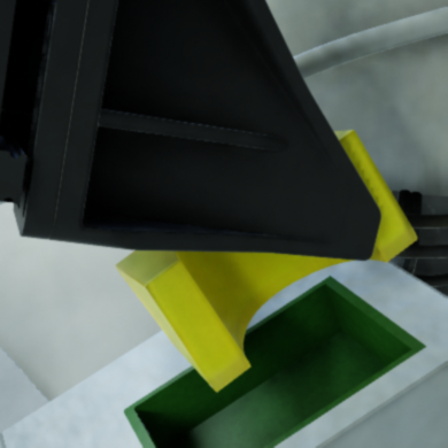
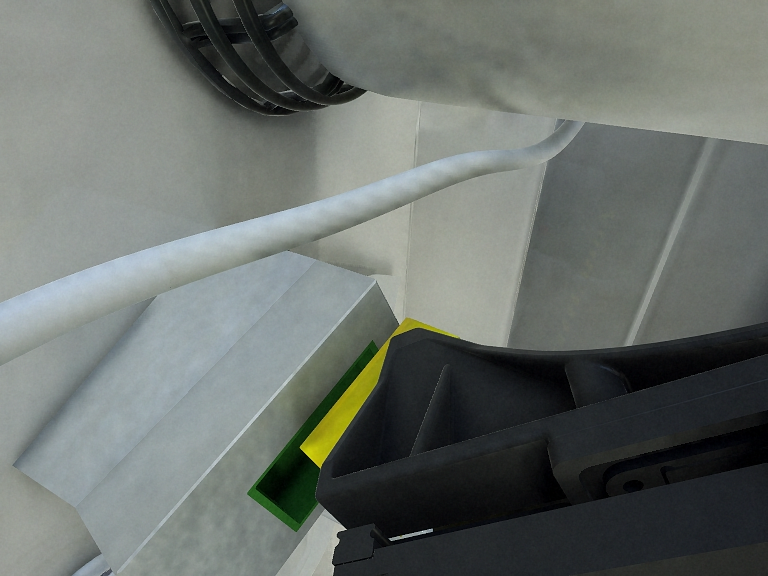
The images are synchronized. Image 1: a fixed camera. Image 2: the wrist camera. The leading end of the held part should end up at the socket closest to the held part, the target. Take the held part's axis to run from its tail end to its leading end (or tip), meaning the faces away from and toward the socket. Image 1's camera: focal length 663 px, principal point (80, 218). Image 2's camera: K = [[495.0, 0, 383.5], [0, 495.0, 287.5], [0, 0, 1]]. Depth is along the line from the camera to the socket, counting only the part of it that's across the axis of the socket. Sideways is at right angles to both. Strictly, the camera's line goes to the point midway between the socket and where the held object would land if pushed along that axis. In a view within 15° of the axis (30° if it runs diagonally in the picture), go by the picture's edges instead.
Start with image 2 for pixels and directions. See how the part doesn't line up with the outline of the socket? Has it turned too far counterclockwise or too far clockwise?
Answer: counterclockwise
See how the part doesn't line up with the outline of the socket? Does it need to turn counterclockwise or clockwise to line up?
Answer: clockwise
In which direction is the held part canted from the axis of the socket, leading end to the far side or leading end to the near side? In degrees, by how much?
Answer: 15° to the far side
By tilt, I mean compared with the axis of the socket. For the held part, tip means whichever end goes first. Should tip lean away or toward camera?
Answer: toward
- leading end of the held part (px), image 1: (287, 298)
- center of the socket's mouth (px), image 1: (261, 380)
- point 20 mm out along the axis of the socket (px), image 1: (236, 327)
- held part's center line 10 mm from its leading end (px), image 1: (268, 268)
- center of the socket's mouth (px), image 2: (335, 435)
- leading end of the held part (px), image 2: (377, 403)
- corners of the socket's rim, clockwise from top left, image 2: (369, 347), (398, 394), (299, 524), (253, 487)
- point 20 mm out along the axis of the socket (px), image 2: (371, 459)
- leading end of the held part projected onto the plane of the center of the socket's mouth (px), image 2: (355, 390)
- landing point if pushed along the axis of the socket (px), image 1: (300, 330)
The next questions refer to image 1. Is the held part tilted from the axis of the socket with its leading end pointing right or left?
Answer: right
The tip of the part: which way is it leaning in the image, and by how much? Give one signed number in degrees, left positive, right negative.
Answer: -8°
